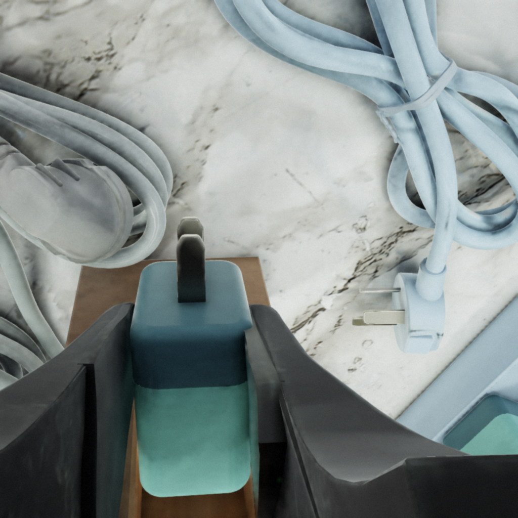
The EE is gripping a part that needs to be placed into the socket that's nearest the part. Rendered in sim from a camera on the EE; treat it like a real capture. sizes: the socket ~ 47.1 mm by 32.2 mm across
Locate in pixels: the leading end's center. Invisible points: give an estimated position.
[195, 443]
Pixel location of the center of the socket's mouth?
[193, 459]
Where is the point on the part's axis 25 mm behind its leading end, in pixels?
[193, 363]
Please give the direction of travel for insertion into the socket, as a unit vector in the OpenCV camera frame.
[-0.05, 0.83, 0.56]
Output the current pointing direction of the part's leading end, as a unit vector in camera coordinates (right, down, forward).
[-0.02, 0.93, 0.37]
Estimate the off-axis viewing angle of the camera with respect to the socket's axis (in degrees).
36.8
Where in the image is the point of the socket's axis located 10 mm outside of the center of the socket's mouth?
[193, 437]
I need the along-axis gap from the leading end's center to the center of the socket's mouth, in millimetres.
12.1
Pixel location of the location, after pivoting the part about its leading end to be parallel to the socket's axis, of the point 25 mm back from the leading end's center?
[194, 377]
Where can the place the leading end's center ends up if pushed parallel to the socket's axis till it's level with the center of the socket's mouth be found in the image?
[195, 471]
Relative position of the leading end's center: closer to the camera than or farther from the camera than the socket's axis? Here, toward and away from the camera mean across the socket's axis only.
closer
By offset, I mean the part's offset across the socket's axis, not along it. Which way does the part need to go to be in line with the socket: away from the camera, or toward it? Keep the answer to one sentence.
It needs to go away from the camera.
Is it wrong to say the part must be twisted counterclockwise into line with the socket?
No
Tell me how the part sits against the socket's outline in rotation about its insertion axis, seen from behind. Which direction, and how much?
Clockwise, 1.8 degrees
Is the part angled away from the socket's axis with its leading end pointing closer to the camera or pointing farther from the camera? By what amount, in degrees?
12.2° closer
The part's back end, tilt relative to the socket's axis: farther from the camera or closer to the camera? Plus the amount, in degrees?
12.2° farther
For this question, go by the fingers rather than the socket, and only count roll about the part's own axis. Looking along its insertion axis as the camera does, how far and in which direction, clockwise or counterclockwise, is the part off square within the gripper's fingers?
It's 3.6° counterclockwise off square in the fingers.
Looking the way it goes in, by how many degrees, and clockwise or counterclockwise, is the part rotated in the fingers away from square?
It's rotated 3.6° counterclockwise away from square.
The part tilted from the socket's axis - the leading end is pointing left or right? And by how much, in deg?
0.5° right
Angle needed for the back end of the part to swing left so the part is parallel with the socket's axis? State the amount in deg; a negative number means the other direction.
-0.5
